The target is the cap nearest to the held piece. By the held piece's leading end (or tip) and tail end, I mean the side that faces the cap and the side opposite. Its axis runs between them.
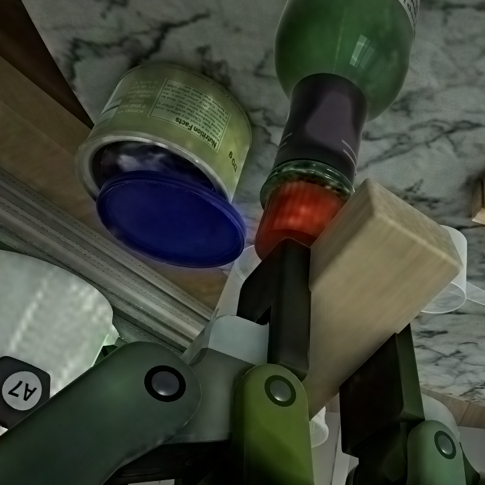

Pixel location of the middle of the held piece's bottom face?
(315, 310)
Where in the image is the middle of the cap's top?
(296, 255)
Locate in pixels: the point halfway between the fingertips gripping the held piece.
(327, 290)
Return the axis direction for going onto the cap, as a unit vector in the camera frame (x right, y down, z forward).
[0.10, -0.83, 0.55]
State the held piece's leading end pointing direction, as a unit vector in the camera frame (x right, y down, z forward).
[-0.14, -0.62, 0.77]
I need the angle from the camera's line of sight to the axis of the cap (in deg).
56°
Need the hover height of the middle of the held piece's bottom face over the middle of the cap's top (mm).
15.8 mm
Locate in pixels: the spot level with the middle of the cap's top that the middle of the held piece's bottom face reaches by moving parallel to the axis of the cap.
(325, 259)
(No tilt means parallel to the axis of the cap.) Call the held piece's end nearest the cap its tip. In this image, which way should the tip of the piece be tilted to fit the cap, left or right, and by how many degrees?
Right, 9 degrees
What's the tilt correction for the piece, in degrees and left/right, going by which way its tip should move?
9° right
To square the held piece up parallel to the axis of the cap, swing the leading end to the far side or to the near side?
near side
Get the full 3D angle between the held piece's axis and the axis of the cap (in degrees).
22°
